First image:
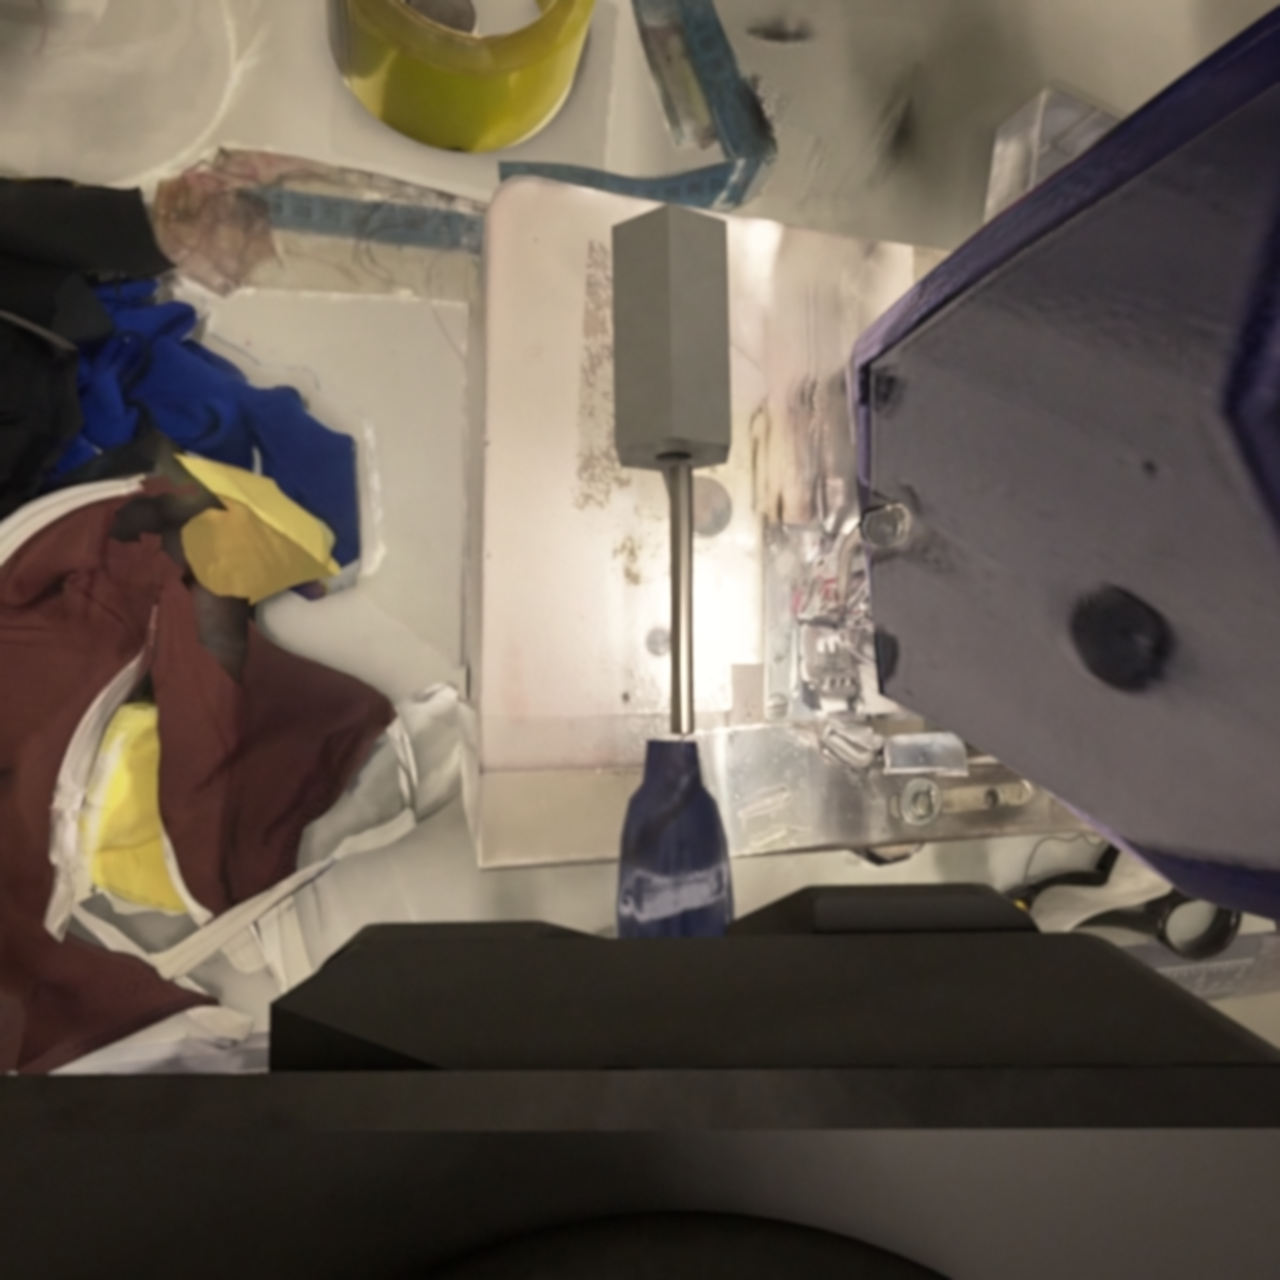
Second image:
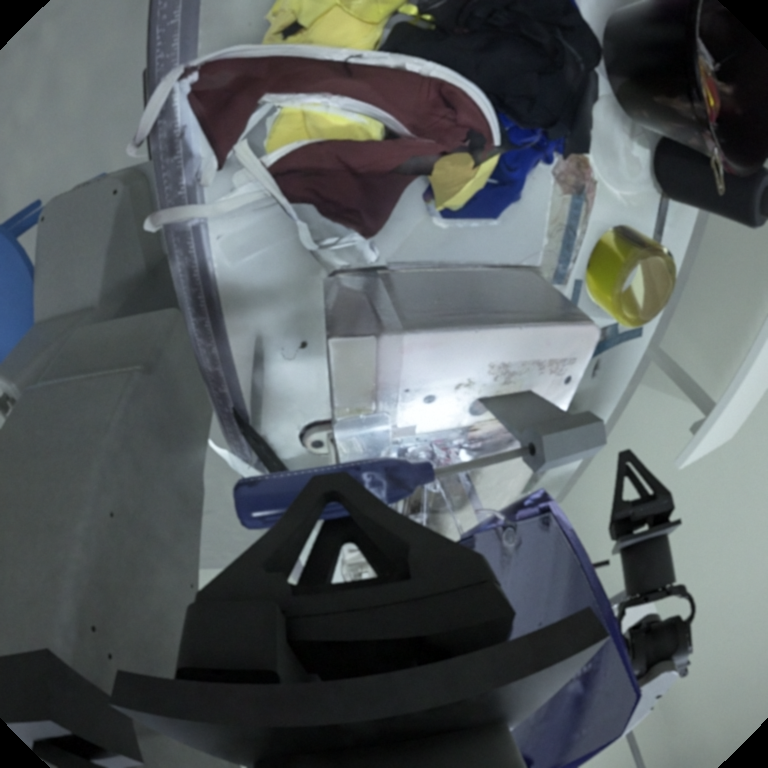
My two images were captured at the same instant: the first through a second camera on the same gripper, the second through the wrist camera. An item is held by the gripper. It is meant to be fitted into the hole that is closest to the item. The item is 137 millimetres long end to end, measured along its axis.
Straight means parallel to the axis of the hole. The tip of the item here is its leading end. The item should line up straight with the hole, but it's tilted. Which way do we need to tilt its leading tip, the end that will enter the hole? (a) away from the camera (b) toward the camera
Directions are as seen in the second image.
b
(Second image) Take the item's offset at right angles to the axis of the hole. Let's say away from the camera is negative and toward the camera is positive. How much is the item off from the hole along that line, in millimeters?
-2 mm
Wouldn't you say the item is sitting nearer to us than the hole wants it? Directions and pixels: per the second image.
No
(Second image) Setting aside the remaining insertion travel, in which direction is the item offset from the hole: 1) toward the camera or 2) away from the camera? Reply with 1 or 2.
2
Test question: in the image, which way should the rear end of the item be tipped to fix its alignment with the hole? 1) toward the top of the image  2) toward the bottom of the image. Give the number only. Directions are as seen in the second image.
1
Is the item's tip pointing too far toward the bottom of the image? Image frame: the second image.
No
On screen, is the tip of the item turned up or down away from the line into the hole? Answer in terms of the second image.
up
